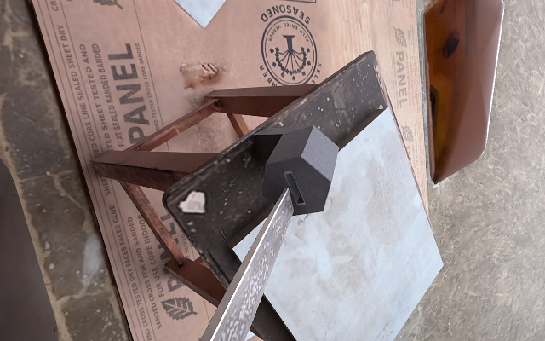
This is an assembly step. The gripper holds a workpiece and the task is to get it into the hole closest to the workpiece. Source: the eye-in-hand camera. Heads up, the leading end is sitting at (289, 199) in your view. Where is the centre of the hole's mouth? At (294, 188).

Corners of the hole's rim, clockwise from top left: (284, 174), (291, 173), (304, 202), (297, 203)
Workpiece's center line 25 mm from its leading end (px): (277, 225)
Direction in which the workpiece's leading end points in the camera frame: [0.33, -0.56, 0.76]
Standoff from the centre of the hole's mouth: 5.2 mm
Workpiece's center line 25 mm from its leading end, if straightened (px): (279, 224)
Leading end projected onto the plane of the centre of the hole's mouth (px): (291, 195)
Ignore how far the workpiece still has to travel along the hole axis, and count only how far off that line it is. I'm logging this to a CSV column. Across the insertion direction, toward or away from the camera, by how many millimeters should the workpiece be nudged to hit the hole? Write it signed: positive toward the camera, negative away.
6.3
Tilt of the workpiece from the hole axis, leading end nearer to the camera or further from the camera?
Nearer
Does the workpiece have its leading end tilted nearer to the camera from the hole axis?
Yes
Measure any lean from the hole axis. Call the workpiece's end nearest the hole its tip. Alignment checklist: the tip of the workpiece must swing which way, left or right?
left
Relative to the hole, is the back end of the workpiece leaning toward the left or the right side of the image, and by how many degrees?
Toward the left side, 3 degrees
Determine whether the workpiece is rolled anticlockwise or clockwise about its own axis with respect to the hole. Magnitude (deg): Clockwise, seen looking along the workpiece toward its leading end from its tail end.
11° clockwise
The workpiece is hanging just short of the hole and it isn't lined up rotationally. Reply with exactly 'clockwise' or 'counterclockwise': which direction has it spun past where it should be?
clockwise
